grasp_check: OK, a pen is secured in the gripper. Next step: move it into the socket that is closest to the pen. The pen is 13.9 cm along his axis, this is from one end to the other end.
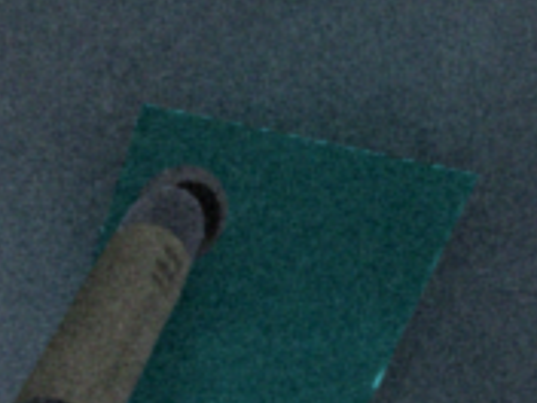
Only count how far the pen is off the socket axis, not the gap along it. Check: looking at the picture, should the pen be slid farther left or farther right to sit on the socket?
Farther right
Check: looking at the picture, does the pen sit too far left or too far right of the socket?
Too far left
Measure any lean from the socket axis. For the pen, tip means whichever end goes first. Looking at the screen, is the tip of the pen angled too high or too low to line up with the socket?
Too high
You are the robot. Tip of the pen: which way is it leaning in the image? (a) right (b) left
a
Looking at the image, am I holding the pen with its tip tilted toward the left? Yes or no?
No
